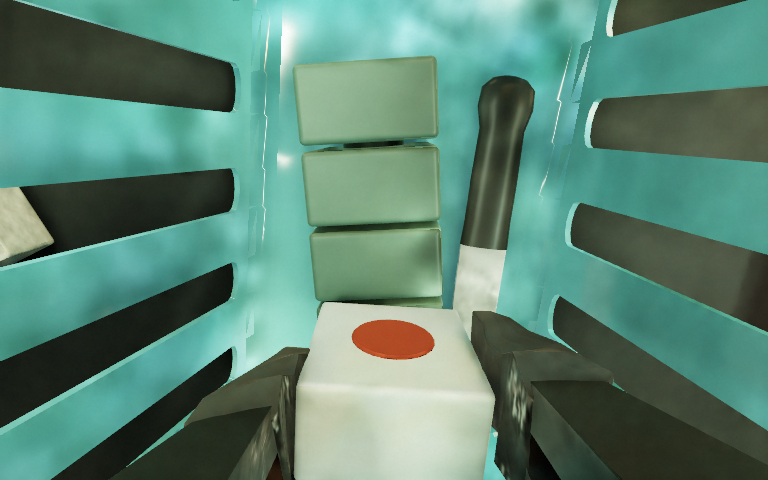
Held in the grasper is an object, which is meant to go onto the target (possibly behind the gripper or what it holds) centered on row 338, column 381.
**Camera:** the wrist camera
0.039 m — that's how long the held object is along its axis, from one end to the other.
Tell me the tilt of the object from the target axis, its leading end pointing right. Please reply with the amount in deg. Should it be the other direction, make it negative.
-3.0
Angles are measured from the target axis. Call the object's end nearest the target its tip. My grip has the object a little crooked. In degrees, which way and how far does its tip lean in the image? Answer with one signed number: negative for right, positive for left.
3.0°
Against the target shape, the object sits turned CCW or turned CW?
CW
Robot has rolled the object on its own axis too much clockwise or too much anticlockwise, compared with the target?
clockwise
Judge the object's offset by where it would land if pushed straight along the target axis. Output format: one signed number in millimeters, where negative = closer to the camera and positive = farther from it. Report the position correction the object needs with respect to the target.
3.1
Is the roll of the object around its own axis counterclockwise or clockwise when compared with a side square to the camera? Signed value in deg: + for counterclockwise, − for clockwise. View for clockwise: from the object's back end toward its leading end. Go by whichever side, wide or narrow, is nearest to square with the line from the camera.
-7.0
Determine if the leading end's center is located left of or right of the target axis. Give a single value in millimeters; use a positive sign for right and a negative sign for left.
1.8
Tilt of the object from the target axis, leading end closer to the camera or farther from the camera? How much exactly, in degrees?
farther, 0.4°
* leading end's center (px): (387, 340)
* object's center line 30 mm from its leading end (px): (391, 409)
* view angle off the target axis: 26.7°
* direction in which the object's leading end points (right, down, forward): [-0.02, -0.24, 0.97]
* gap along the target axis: 6.7 mm
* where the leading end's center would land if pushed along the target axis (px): (388, 329)
